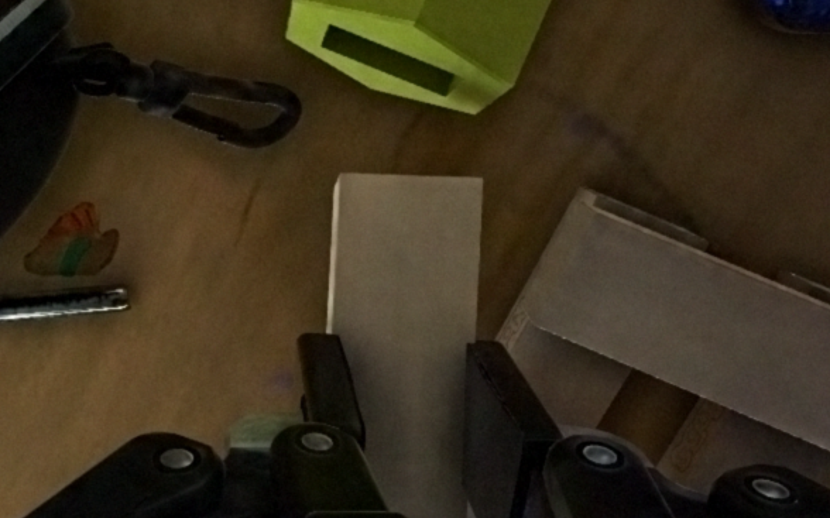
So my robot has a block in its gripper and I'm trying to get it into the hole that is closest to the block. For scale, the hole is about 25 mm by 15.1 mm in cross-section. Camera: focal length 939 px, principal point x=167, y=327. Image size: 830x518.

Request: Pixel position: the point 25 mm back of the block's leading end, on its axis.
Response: x=398, y=321
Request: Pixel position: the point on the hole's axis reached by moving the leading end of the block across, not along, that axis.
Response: x=348, y=158
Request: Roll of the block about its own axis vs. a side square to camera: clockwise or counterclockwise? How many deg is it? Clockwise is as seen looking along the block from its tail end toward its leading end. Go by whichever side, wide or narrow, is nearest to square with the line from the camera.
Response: 8° clockwise
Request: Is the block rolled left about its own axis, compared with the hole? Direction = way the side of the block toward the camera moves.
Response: yes
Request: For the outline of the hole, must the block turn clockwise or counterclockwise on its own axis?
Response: clockwise
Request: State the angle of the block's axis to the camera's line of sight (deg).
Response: 79
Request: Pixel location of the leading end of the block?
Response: x=405, y=182
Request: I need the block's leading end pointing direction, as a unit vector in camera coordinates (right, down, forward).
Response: [0.06, -1.00, 0.03]
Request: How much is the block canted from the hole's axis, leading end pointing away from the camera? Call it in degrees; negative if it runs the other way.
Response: 2
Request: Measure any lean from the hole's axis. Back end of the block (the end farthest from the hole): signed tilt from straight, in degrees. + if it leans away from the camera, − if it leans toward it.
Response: -2°
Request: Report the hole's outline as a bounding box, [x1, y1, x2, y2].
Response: [320, 23, 465, 97]
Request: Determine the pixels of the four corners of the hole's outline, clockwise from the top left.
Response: x=328, y=23, x=465, y=78, x=445, y=97, x=320, y=46
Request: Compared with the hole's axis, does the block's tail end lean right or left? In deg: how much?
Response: 20° right
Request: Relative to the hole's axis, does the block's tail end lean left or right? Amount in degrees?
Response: 20° right
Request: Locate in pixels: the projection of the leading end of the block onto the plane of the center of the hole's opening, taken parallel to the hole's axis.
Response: x=447, y=84
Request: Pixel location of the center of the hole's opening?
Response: x=389, y=61
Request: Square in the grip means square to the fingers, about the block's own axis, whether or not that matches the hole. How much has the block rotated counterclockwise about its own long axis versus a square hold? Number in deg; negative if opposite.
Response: 4
